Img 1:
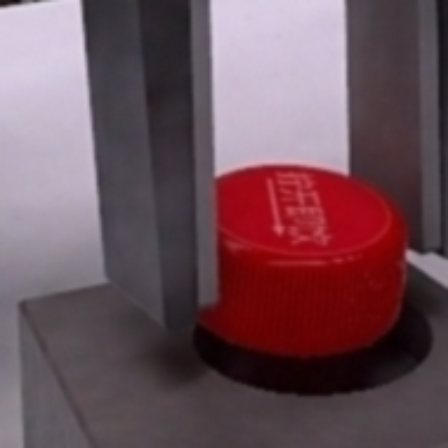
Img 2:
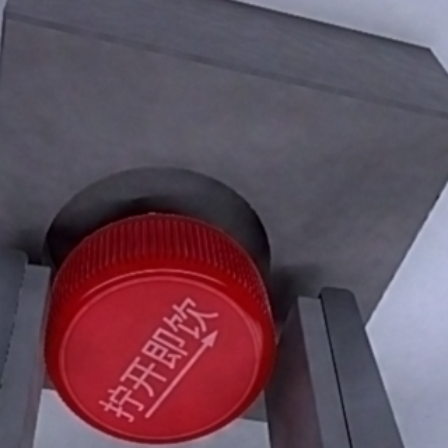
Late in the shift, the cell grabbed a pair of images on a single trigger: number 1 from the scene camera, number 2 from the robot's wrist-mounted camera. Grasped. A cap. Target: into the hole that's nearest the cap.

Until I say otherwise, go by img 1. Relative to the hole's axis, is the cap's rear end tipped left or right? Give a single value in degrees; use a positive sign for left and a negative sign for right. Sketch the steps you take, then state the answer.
Leading end at (290, 291)
10 mm back along its center line: (295, 224)
If it were straight, that would be at (289, 220)
The difference has a component of 6.7 px right
At about 7.48 px/mm, that's 6.7 / 7.48 = 0.9 mm
Its rear end leans asin(0.9 / 10) = 5° that way, so its leading end points left
Answer: -5
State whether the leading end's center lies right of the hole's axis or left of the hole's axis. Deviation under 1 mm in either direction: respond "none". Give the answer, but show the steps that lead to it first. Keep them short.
Leading end at (290, 291), hole at (312, 330)
Gap along the axis ≈ 3.9 mm
Pushed straight in, it lands at (290, 319)
Its miss has a component of 21.6 px left
Scale that way ≈ 7.46 px/mm
Offset = 21.6 / 7.46 = 2.9 mm
Answer: Left
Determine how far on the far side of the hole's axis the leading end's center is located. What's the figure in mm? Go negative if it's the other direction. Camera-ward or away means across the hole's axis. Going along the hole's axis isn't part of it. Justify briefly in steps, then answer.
Img 1: leading end at (290, 291), hole at (312, 330)
Img 2: leading end at (157, 312), hole at (156, 269)
Let g be the gap along the axis, d the offset away from img 1's camera, and s the offset to the right in img 1
s ≈ -2.9 mm
In img 1 it looks 4.9 mm out along the axis: 0.89 g + 0.45 d = 4.9
In img 2 it looks 0.0 mm across the axis (right is positive): -0.66 d - 0.75 s = 0.0
Solving: g = 3.8 mm, d = 3.3 mm
Answer: +3.3
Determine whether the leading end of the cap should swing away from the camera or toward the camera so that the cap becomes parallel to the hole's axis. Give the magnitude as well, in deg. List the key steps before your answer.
If it were straight, the cap would be seen about 65° from end-on
It's seen about 59° from end-on
Its rear end leans 65 - 59 = 6° toward the camera, so its leading end points away from the camera
Answer: 6° toward
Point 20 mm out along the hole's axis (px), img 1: (310, 184)
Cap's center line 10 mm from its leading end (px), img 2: (159, 352)
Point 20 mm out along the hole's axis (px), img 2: (159, 370)
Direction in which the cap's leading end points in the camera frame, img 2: [-0.01, -0.58, 0.81]
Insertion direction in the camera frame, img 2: [-0.01, -0.69, 0.72]
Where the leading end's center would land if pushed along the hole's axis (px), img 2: (156, 294)
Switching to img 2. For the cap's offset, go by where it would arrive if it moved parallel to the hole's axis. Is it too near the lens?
No
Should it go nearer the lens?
Yes
